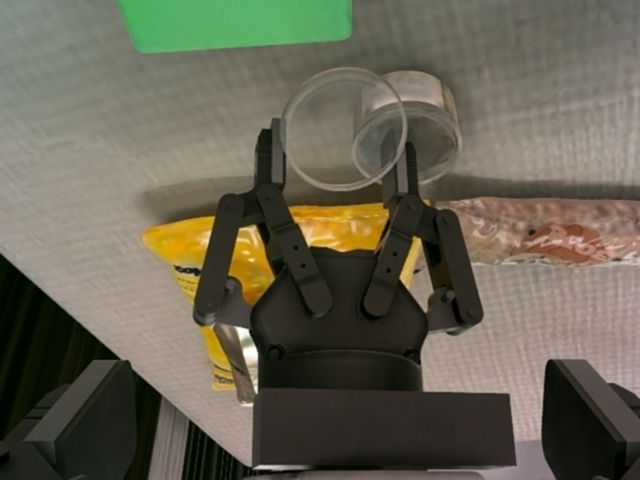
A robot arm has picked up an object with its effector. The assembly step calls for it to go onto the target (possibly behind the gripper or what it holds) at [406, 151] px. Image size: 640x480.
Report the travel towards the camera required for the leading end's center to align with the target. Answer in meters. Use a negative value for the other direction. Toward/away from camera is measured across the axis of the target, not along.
-0.0301

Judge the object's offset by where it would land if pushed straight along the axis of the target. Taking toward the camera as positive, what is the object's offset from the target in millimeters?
30.1 mm

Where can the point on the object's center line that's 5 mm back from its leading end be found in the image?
(344, 133)

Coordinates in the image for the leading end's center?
(343, 129)

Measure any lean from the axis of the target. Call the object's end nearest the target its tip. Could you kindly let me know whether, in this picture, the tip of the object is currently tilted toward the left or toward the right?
The tip is tilted toward the left.

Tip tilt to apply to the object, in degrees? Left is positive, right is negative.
-10°

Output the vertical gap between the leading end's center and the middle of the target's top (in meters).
0.0121 m

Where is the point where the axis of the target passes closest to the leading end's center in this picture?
(408, 167)

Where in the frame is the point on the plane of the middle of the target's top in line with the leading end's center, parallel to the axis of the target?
(343, 112)

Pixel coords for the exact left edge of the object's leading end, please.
(279, 137)

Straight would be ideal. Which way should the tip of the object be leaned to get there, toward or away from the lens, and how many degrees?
Toward the lens, 20°

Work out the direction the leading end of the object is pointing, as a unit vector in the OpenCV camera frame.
[-0.13, -0.51, 0.85]
